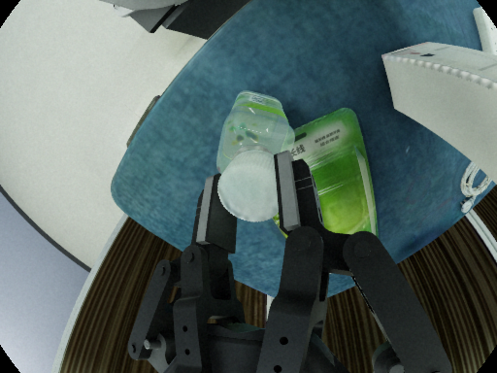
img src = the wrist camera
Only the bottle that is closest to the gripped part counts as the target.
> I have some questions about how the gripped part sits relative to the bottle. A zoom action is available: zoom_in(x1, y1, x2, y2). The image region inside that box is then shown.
zoom_in(140, 100, 320, 280)
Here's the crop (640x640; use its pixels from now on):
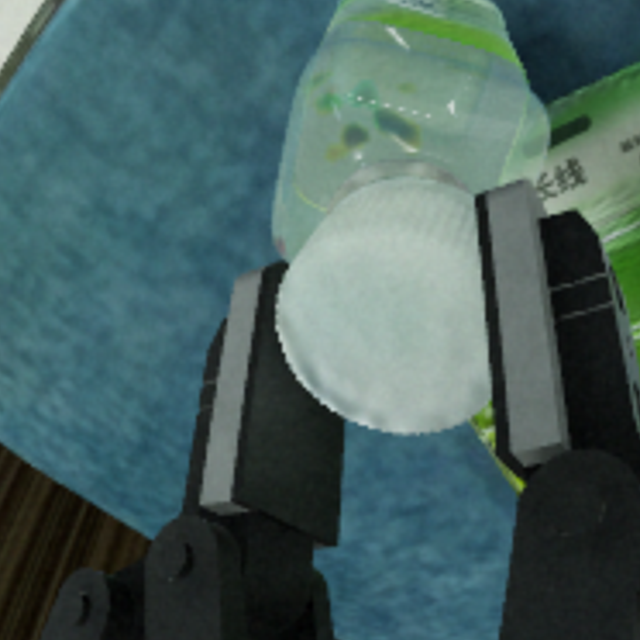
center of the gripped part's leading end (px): (415, 278)
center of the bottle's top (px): (403, 233)
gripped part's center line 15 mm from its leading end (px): (393, 332)
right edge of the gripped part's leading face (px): (523, 292)
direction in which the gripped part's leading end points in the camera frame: [0.23, -0.50, 0.84]
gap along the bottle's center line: 0.0362 m
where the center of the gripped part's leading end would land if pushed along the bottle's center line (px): (417, 173)

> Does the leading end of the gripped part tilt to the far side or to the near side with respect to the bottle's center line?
far side

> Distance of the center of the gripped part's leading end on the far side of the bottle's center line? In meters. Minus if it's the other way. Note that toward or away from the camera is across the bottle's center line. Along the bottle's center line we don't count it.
-0.0134

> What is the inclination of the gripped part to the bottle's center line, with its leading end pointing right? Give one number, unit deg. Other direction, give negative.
+11

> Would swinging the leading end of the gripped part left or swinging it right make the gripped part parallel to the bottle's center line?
left
